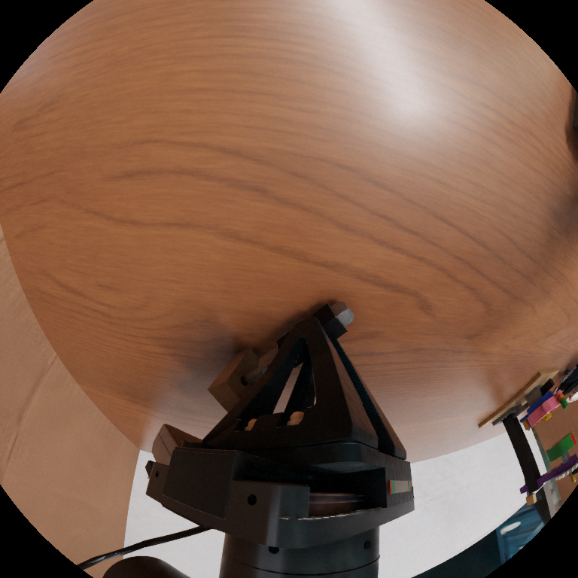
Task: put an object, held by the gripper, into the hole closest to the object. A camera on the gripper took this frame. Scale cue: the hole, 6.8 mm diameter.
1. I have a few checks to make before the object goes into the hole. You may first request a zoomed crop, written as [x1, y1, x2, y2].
[220, 330, 320, 430]
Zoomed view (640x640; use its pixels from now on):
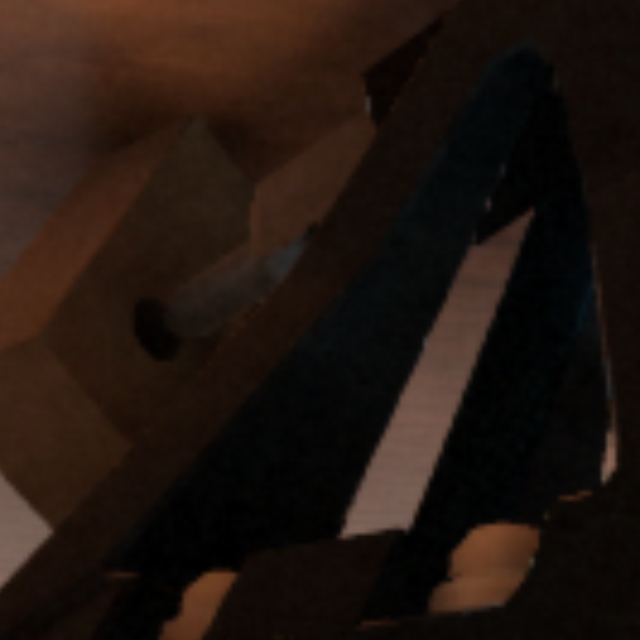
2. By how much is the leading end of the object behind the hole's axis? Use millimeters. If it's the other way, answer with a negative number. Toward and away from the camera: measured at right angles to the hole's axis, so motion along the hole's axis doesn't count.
1.6
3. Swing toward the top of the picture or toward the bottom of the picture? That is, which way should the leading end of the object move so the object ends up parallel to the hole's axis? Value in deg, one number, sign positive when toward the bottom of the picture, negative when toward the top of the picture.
-9.2
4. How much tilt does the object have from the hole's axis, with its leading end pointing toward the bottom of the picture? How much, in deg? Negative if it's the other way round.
9.2
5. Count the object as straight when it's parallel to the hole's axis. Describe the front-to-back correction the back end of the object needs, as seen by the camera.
Leaning toward the camera
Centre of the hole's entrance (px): (156, 328)
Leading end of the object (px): (171, 325)
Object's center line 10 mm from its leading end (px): (243, 278)
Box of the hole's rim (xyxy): [132, 296, 180, 361]
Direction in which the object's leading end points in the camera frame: [-0.77, 0.61, 0.18]
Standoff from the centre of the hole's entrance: 0.6 mm
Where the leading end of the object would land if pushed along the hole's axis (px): (166, 327)
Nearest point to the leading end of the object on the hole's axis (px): (161, 327)
